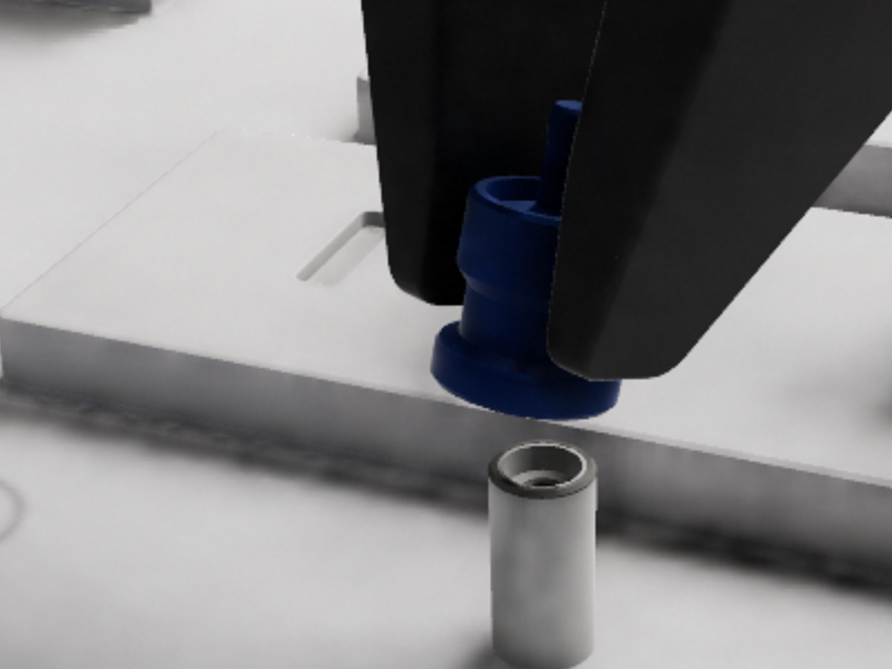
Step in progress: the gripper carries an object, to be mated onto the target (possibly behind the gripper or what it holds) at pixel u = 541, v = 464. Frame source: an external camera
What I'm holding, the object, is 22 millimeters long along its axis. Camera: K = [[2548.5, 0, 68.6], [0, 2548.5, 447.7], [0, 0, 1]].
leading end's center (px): [522, 388]
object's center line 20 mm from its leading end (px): [570, 135]
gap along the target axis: 7.4 mm
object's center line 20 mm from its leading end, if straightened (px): [519, 149]
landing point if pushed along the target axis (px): [523, 470]
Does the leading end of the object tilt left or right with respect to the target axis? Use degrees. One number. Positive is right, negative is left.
-11
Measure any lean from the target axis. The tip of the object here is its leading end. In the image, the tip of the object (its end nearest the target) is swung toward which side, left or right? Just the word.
left
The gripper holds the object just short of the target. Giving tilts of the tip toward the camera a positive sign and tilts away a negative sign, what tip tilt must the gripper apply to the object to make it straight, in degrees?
-11°
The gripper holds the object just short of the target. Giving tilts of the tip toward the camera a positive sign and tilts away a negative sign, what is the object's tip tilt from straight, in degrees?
+11°
